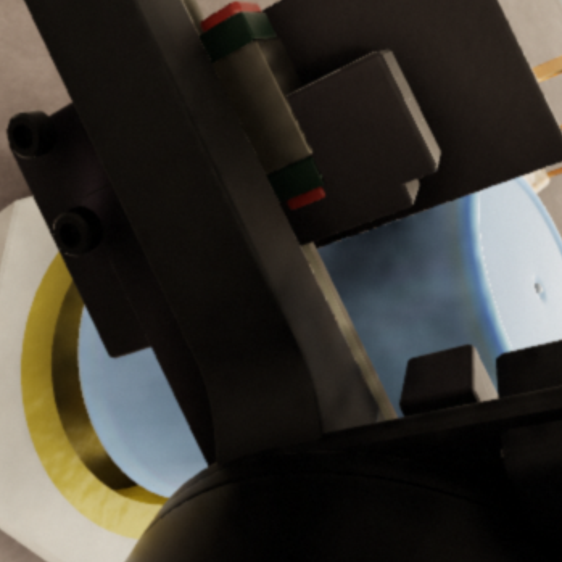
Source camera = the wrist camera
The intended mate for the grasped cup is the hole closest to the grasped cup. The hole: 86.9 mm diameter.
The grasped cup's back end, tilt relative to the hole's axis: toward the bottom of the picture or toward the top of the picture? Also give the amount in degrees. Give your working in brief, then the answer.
Leading end at [194, 342]
50 mm back along its center line: [317, 323]
If it were straight, that would be at [304, 330]
The difference has a component of 5.2 px toward the top of the picture
At about 4.09 px/mm, that's 5.2 / 4.09 = 1.3 mm
Its back end leans asin(1.3 / 50) = 1° that way, so its leading end points toward the bottom of the picture
So: up, 1°

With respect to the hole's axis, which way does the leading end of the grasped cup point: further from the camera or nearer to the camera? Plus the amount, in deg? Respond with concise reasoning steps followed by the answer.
Leading end at [194, 342]
50 mm back along its center line: [317, 323]
If it were straight, that would be at [304, 330]
The difference has a component of 14.2 px further from the camera
At about 2.69 px/mm, that's 14.2 / 2.69 = 5.3 mm
Its back end leans asin(5.3 / 50) = 6° that way, so its leading end points nearer to the camera
So: nearer, 6°
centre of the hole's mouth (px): [180, 347]
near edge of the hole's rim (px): [51, 362]
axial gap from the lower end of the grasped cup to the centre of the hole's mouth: 8.7 mm
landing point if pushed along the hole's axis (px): [179, 344]
